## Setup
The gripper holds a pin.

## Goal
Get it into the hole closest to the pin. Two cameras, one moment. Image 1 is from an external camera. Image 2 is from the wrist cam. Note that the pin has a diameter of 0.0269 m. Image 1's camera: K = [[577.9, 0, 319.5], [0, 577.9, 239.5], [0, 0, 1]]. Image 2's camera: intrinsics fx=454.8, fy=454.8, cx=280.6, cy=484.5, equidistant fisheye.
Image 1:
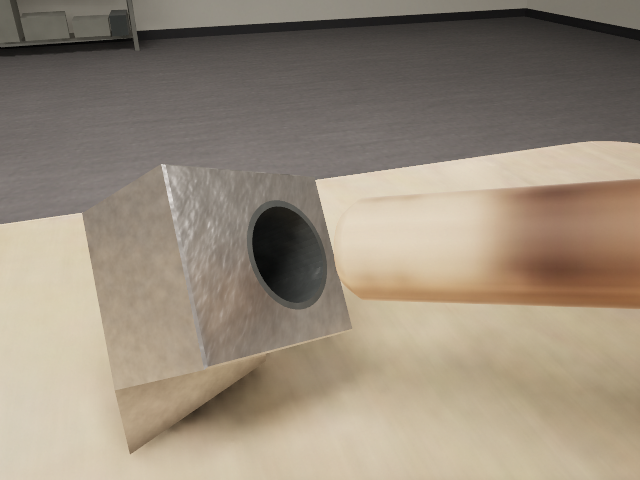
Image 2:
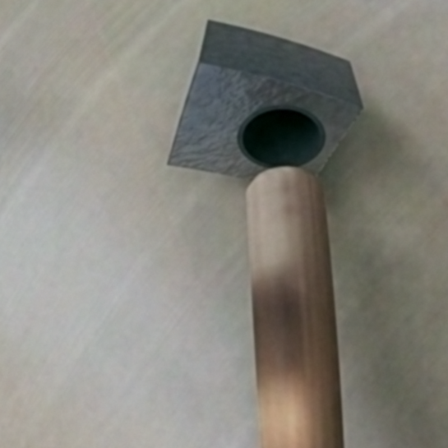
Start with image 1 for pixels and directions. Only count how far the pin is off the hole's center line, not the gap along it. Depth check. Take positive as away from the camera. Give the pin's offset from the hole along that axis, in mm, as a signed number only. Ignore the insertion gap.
+1.5

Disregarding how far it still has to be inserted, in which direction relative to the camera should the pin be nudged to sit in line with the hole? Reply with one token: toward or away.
toward

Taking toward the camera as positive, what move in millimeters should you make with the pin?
1.5 mm

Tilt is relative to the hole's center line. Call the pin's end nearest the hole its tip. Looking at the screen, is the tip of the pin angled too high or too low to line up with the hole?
Too high

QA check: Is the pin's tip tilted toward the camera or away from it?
The tip is tilted 5.5° toward the camera.

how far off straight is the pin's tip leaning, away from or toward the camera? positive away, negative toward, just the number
-5.5°

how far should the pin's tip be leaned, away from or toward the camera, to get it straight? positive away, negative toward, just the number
+5.5°

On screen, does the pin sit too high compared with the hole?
No

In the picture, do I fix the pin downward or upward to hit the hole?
Fix it upward in the picture.
